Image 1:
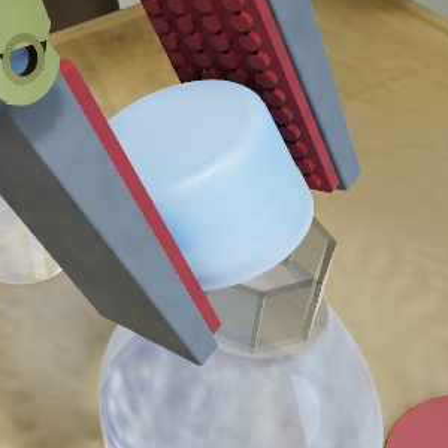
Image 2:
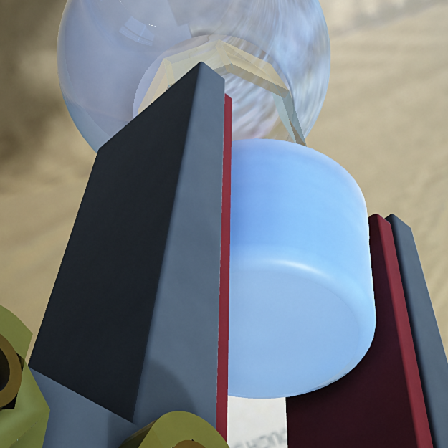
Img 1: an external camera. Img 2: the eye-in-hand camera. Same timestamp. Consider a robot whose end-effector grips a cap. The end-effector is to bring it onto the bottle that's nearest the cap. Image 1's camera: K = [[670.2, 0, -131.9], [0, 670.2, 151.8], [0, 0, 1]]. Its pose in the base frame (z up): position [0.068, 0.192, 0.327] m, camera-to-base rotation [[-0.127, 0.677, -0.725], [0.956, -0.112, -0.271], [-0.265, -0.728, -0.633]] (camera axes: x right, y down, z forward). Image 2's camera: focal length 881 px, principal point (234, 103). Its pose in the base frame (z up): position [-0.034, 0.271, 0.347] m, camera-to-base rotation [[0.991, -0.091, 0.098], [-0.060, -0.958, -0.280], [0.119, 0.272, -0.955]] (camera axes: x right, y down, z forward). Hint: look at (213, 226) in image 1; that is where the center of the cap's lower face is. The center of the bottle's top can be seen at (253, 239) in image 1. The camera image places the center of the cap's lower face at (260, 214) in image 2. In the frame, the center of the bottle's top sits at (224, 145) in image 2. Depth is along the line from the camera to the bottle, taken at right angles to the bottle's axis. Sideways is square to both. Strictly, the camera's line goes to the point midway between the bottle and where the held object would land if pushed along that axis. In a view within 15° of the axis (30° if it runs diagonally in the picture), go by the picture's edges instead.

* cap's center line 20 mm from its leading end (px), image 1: (167, 144)
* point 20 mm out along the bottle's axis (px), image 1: (265, 164)
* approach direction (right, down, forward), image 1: [0.26, 0.73, 0.63]
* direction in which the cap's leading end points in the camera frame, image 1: [0.58, 0.74, 0.35]
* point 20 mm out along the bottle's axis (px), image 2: (240, 192)
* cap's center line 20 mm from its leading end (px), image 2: (258, 322)
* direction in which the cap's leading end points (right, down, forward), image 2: [0.04, -0.62, 0.78]
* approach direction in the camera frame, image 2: [-0.12, -0.27, 0.95]
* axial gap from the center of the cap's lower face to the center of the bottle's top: 9.3 mm
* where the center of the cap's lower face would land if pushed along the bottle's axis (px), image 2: (251, 192)
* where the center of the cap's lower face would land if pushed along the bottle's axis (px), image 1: (210, 258)
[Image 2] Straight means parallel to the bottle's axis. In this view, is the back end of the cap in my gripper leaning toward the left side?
Yes
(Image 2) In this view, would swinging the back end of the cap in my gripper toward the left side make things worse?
Yes
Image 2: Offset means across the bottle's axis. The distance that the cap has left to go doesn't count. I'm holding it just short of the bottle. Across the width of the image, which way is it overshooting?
To the right.
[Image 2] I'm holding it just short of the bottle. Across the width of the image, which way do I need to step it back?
To the left.
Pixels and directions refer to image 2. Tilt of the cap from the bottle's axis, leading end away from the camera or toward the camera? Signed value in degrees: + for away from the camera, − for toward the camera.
-19
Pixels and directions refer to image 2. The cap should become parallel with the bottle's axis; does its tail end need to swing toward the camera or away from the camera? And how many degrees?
toward, 19°
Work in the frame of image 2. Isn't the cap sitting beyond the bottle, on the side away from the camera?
Yes
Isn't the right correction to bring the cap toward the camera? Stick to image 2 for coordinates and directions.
Yes
